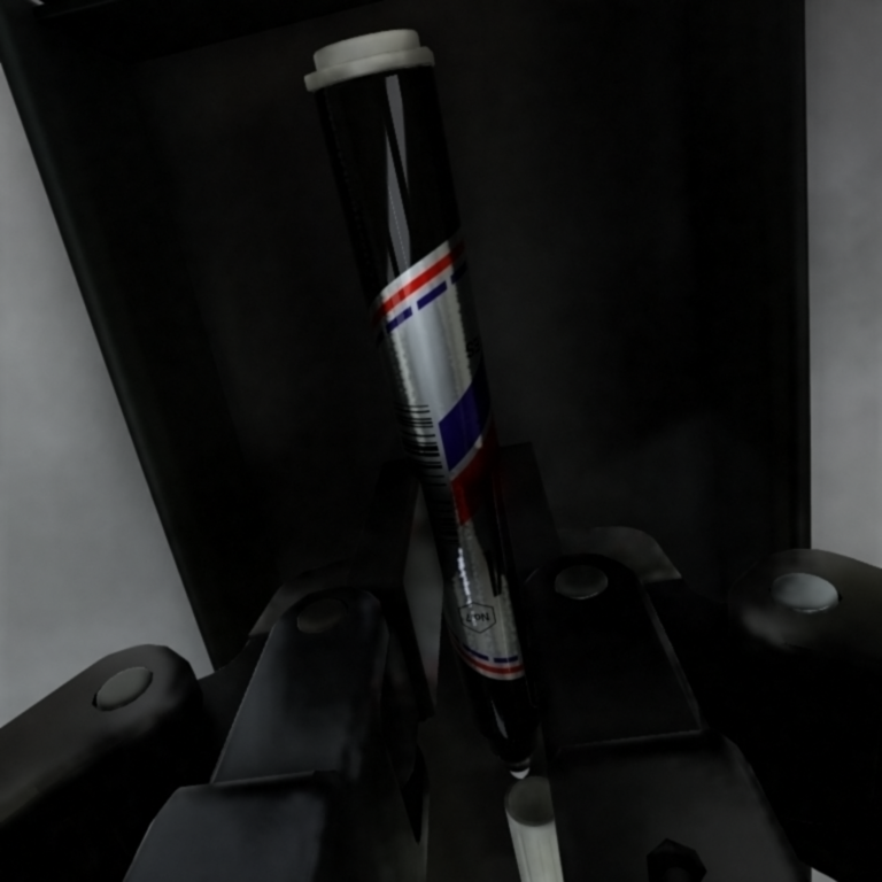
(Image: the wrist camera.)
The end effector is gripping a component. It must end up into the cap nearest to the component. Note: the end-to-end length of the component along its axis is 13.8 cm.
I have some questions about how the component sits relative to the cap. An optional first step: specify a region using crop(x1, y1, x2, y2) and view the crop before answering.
crop(400, 650, 610, 860)
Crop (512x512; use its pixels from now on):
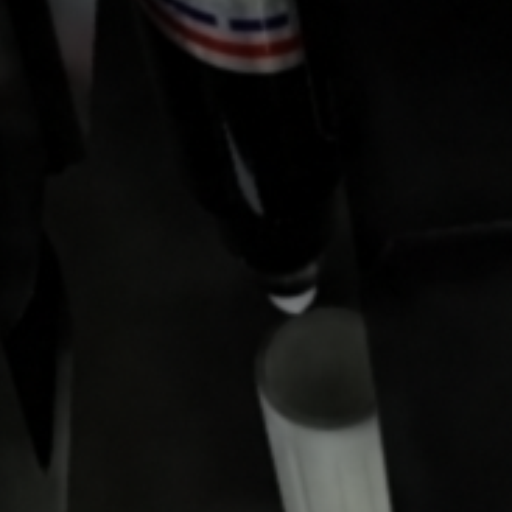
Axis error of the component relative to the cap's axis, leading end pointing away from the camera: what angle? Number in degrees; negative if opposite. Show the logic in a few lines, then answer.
If it were straight, the component would be seen about 43° from end-on
It's seen about 34° from end-on
Its rear end leans 43 - 34 = 9° toward the camera, so its leading end points away from the camera
=> +9
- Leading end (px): (296, 306)
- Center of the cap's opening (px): (328, 360)
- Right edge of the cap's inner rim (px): (391, 349)
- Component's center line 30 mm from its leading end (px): (245, 71)
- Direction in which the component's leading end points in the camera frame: [0.19, 0.87, 0.45]
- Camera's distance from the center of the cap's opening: 16.0 cm
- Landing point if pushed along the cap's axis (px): (308, 366)
